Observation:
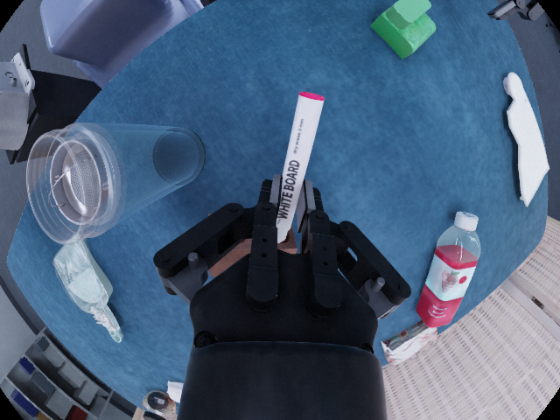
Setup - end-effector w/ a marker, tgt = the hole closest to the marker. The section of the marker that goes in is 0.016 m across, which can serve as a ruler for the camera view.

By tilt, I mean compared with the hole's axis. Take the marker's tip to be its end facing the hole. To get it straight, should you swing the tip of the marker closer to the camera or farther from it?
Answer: farther

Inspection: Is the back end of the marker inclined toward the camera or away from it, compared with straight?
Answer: The back end is inclined 5.8° away from the camera.

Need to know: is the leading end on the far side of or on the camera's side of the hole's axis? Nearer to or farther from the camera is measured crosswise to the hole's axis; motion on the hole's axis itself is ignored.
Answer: camera's side

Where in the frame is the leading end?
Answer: (277, 240)

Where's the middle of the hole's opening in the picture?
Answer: (280, 236)

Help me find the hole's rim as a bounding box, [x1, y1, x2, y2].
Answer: [271, 229, 289, 243]

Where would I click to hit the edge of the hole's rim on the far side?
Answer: (282, 229)

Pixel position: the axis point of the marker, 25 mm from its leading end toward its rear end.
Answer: (282, 220)

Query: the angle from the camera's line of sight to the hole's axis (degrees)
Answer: 40.0

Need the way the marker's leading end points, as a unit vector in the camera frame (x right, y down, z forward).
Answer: [-0.17, 0.77, 0.61]

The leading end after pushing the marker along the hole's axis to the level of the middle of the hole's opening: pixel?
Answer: (277, 241)
